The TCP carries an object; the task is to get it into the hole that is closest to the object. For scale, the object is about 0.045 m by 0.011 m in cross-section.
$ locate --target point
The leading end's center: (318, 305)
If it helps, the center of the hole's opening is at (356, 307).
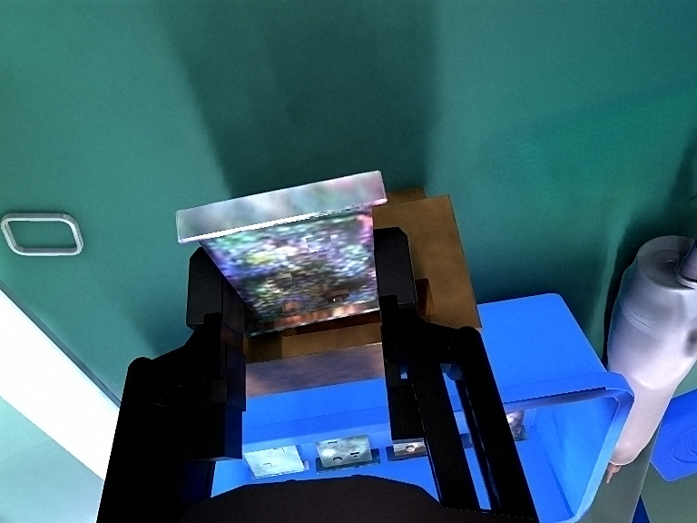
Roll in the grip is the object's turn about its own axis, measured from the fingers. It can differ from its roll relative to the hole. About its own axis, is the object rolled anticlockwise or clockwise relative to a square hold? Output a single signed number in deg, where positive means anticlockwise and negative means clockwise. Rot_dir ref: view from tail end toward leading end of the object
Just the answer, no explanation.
6.6
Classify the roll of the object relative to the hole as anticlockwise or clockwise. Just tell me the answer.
anticlockwise
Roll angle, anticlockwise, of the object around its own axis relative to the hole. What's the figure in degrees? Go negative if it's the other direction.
3.1
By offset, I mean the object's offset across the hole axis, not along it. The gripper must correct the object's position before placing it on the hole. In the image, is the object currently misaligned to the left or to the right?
To the left
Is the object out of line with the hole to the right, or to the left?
left
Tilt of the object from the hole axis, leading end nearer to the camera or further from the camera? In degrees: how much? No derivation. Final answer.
4.2° further
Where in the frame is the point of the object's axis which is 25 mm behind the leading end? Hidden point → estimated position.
(306, 275)
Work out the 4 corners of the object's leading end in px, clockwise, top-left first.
(240, 302), (389, 272), (397, 307), (245, 338)
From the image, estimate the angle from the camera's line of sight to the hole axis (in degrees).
21.7
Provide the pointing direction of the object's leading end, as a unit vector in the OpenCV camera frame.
[0.07, 0.37, 0.93]
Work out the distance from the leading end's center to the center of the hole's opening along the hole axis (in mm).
5.1
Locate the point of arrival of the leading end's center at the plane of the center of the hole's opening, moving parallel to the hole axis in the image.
(320, 311)
